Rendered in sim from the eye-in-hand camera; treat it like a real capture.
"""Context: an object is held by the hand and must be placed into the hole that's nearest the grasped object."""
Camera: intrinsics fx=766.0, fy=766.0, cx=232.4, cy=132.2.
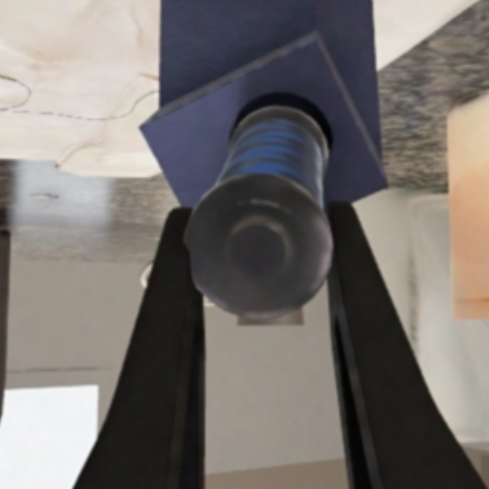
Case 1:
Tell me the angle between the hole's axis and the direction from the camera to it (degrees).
14 degrees

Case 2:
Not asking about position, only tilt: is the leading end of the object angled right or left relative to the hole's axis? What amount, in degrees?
Left, 1 degree

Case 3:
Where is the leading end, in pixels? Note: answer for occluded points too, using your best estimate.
(278, 153)

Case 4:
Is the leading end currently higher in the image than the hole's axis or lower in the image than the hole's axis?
Higher

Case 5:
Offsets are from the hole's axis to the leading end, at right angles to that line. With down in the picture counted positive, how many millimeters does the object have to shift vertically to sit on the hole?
2 mm

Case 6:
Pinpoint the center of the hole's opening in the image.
(280, 143)

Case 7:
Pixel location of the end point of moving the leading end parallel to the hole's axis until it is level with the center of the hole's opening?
(283, 134)

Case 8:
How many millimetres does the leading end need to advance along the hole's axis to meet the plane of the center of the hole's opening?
Hard to tell when looking along the axis: roughly 15 to 34 mm. A look from the side would help.

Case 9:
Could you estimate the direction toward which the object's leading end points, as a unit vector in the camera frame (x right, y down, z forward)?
[0.11, -0.20, 0.97]

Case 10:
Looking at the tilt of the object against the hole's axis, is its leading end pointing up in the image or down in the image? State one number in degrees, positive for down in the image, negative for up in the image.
+1

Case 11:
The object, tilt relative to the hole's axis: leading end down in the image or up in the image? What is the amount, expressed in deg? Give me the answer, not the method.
Down, 1 degree

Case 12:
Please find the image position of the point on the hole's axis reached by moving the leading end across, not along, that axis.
(275, 162)

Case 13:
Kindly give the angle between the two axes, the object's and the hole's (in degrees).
1 degree
